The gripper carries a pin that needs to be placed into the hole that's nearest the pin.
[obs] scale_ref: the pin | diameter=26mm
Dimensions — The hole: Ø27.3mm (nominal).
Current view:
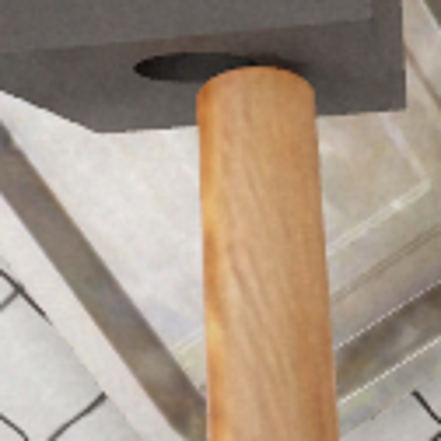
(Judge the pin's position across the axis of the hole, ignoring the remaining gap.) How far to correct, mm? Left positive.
12.8 mm

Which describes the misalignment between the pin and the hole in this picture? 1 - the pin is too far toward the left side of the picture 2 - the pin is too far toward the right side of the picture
2

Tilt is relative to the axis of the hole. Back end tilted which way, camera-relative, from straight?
Toward the camera.

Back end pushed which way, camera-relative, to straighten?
Away from the camera.

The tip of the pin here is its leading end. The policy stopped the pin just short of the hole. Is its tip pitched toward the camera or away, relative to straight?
Its tip is pitched away from the camera.
